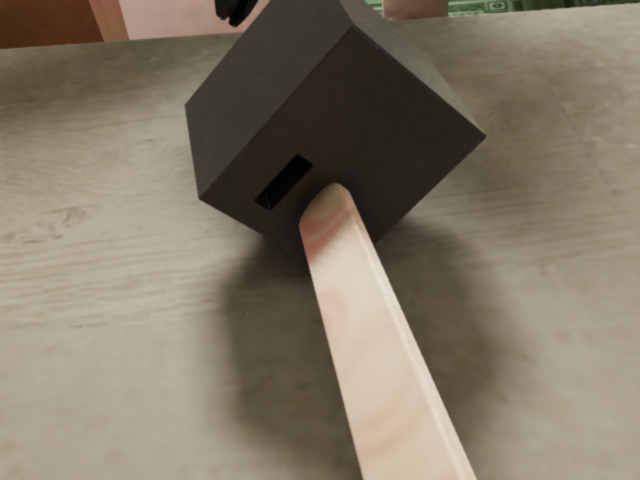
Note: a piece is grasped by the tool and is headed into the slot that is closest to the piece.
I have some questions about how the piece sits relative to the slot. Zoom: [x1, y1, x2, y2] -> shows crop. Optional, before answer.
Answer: [170, 90, 460, 380]
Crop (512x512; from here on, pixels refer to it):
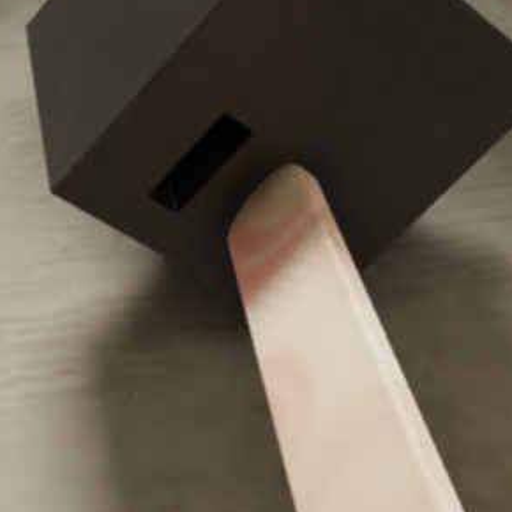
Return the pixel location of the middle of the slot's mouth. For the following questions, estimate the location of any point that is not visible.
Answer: (200, 164)
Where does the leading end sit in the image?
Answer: (266, 194)
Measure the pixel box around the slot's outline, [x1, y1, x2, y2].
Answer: [146, 112, 254, 214]
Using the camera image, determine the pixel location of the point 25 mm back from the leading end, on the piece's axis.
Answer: (294, 278)
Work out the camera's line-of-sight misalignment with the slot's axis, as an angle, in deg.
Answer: 36
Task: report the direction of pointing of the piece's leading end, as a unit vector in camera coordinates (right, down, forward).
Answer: [-0.13, -0.44, 0.89]
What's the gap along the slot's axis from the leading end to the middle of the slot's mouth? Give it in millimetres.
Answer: 1.7 mm
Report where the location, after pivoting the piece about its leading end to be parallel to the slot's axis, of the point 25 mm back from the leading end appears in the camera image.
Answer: (310, 315)
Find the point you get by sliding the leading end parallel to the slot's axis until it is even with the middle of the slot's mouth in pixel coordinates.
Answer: (263, 187)
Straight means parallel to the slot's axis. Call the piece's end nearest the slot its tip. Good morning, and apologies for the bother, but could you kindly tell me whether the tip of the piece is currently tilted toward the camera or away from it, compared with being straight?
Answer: Away
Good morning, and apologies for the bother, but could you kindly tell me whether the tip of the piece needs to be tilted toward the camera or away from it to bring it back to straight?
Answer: Toward
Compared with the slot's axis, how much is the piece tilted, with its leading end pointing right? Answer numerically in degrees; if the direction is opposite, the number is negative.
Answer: 1
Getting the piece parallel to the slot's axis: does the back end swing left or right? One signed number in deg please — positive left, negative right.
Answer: -1
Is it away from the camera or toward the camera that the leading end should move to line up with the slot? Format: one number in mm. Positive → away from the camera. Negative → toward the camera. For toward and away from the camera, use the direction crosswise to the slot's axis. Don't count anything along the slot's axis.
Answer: -7.0
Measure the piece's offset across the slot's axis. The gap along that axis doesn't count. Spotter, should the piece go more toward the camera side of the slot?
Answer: Yes
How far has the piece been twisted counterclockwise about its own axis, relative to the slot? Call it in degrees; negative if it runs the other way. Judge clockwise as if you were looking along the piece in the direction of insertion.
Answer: -2
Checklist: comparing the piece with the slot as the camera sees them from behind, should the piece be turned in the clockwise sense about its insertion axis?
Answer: No
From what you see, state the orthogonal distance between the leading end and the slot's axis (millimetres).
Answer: 10.0
